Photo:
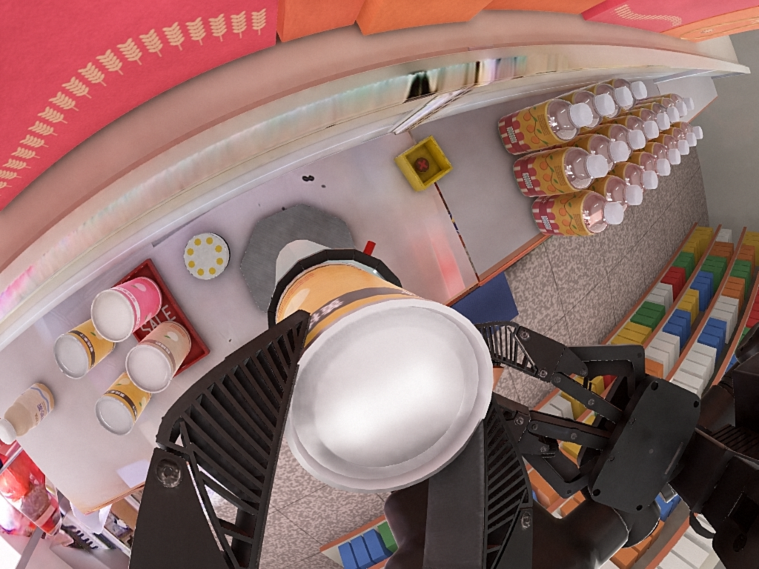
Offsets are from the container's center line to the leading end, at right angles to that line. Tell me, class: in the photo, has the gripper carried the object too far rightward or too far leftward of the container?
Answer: It has carried it too far leftward.
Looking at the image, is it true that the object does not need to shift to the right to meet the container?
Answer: No
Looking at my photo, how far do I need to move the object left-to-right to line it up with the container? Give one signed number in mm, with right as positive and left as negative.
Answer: +4 mm
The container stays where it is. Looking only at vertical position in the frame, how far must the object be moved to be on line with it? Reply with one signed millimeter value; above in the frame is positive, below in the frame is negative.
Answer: -2 mm
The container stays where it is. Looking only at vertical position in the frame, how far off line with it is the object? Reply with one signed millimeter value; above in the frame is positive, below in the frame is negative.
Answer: +2 mm
